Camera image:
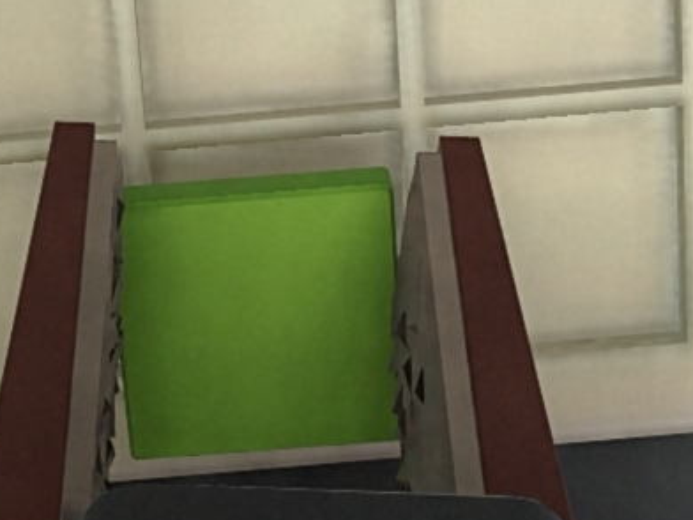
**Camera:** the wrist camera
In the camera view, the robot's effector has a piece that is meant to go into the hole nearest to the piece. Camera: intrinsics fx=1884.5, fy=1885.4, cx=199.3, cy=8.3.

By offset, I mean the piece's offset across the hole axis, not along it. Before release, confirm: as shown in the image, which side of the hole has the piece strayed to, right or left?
Left

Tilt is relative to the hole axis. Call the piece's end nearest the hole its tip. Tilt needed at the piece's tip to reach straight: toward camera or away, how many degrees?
Away, 5.6°

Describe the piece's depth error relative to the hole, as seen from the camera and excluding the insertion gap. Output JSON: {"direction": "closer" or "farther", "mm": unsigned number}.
{"direction": "closer", "mm": 3}

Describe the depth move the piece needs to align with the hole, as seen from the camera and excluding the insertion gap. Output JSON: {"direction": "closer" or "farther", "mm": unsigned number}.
{"direction": "farther", "mm": 3}
